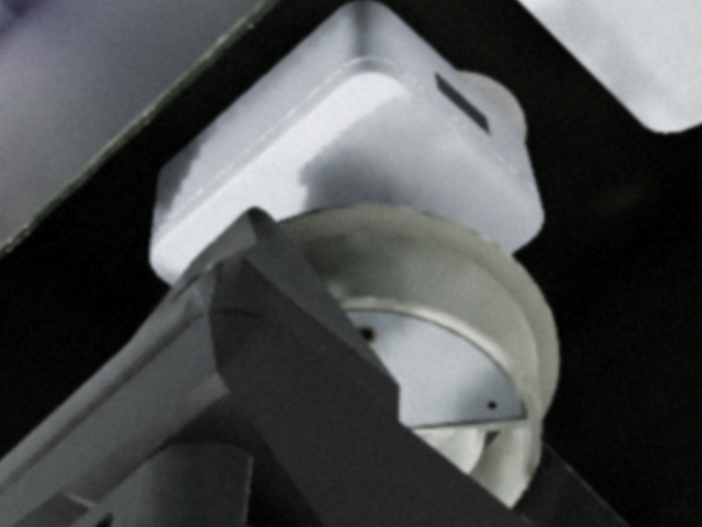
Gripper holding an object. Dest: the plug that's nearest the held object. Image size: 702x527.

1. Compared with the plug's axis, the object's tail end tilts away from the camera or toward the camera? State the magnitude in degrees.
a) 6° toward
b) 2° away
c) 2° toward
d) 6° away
a
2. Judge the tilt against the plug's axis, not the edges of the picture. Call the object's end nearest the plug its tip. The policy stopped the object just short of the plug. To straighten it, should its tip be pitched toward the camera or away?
Its tip should be pitched toward the camera.
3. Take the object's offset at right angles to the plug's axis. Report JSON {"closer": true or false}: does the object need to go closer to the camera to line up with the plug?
{"closer": true}
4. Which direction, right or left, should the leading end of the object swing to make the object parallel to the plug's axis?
left
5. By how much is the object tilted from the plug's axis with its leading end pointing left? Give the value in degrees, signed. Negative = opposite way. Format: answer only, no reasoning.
-5
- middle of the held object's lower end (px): (370, 357)
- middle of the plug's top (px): (345, 243)
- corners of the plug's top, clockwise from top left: (132, 263), (372, 56), (561, 222), (323, 392)
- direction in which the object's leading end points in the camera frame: [0.07, -0.57, 0.82]
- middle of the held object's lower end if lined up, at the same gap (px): (351, 331)
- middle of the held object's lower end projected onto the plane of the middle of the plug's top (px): (363, 269)
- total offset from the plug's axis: 6.5 mm
